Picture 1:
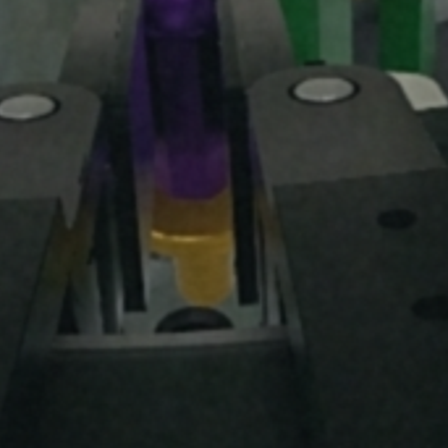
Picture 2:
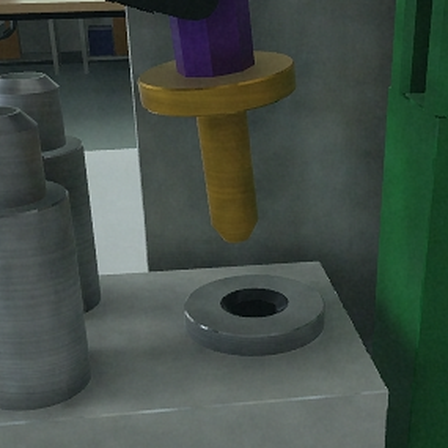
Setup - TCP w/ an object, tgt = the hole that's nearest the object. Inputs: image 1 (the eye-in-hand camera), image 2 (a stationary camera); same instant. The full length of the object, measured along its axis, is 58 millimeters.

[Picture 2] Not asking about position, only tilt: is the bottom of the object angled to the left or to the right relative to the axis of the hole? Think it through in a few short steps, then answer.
Bottom at [237, 237]
30 mm back along its center line: [214, 54]
If it were straight, that would be at [232, 51]
The difference has a component of 17.7 px to the left
At about 6.6 px/mm, that's 17.7 / 6.6 = 2.7 mm
Its back end leans asin(2.7 / 30) = 5° that way, so its bottom points to the right
Answer: right
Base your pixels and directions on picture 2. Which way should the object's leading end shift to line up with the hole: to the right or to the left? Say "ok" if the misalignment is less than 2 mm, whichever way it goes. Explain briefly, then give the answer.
Bottom at [237, 237], hole at [254, 302]
Gap along the axis ≈ 14.5 mm
Pushed straight in, it lands at [239, 313]
Its miss has a component of 15.5 px to the left
Scale that way ≈ 5.5 px/mm
Offset = 15.5 / 5.5 = 2.8 mm
Answer: right
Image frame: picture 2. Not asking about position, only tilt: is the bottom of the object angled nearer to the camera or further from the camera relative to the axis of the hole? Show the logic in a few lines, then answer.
Bottom at [237, 237]
30 mm back along its center line: [214, 54]
If it were straight, that would be at [232, 51]
The difference has a component of 1.6 px nearer to the camera
At about 0.94 px/mm, that's 1.6 / 0.94 = 1.7 mm
Its back end leans asin(1.7 / 30) = 3° that way, so its bottom points further from the camera
Answer: further
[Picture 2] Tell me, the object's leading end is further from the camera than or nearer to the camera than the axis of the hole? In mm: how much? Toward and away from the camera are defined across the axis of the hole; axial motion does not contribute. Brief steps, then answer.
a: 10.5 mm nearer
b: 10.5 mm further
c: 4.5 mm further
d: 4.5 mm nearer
Picture 2: bottom at [237, 237], hole at [254, 302]
Picture 1: bottom at [207, 294], hole at [194, 335]
Let g be the gap along the axis, d the offset away from picture 2's camera, and s the offset to the right in picture 2
s ≈ -2.8 mm
In picture 2 it looks 11.1 mm out along the axis: 0.9 g + 0.43 d = 11.1
In picture 1 it looks 2.5 mm across the axis (right is positive): -0.86 d + 0.5 s = 2.5
Solving: g = 14.5 mm, d = -4.5 mm
Answer: d
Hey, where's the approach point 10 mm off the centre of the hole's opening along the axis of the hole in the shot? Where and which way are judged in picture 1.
[189, 294]
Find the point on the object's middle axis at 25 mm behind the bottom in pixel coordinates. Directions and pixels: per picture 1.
[196, 182]
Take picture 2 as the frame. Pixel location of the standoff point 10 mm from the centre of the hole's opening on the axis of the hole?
[253, 251]
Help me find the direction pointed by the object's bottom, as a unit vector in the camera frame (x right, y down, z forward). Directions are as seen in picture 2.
[0.10, 0.86, 0.50]
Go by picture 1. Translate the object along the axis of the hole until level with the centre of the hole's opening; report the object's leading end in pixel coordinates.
[213, 356]
